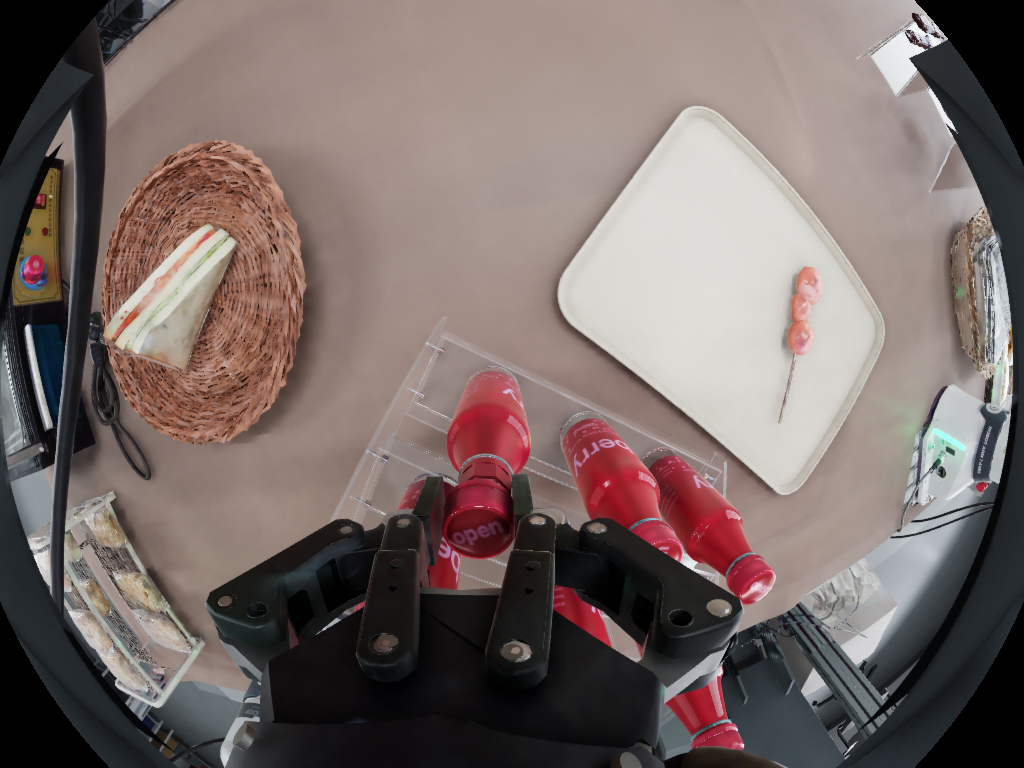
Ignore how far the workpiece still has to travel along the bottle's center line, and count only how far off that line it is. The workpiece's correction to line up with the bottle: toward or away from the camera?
Toward
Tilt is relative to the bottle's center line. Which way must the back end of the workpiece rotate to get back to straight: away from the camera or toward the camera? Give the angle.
Toward the camera, 4°
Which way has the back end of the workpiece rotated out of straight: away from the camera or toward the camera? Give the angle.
Away from the camera, 4°
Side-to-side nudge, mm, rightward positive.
1.5 mm
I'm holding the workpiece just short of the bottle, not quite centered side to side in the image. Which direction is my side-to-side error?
Leftward.
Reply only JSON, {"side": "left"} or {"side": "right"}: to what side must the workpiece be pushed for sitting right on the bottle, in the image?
{"side": "right"}
